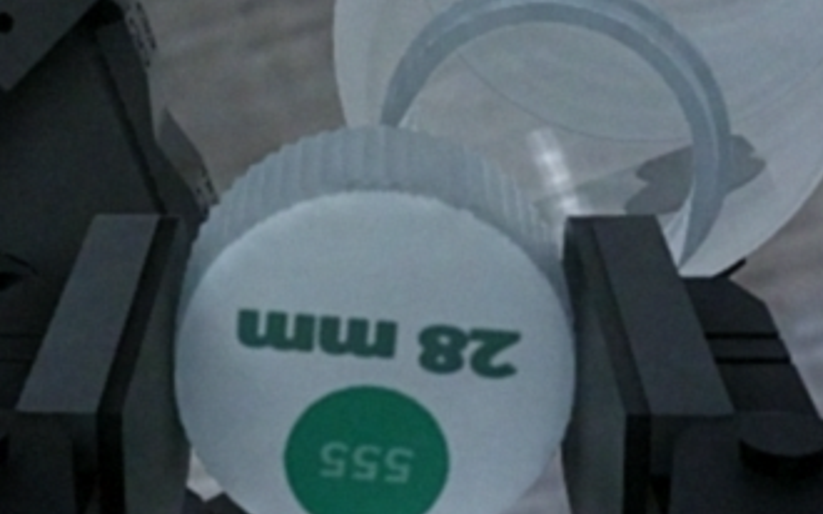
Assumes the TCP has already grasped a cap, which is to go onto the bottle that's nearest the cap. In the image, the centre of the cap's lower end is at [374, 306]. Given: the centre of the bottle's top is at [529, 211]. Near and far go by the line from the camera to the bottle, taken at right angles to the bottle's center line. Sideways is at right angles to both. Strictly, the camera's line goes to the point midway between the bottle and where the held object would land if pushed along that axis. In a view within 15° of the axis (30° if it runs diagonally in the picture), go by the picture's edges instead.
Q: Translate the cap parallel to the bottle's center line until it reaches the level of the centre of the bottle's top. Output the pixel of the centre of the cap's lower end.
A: [401, 255]

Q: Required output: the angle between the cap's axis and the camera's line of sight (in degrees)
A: 23°

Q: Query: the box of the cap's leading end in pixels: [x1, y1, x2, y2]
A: [183, 123, 567, 480]

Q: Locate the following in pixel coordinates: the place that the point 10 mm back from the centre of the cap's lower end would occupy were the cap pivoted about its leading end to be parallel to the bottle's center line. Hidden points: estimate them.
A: [347, 357]

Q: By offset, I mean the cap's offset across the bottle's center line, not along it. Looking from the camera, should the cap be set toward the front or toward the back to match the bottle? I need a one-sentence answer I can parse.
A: It should be set toward the front.

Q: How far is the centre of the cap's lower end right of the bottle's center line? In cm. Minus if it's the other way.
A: -0.8

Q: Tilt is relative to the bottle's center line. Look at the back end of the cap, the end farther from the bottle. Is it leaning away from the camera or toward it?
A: Toward it

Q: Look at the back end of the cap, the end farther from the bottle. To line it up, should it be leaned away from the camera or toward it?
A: Away

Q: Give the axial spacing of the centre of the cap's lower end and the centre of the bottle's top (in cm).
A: 1.1 cm

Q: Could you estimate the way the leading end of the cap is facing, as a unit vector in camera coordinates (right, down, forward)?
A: [0.03, -0.26, 0.96]

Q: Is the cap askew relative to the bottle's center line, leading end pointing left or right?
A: left

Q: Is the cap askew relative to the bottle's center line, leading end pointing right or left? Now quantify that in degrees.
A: left, 11°
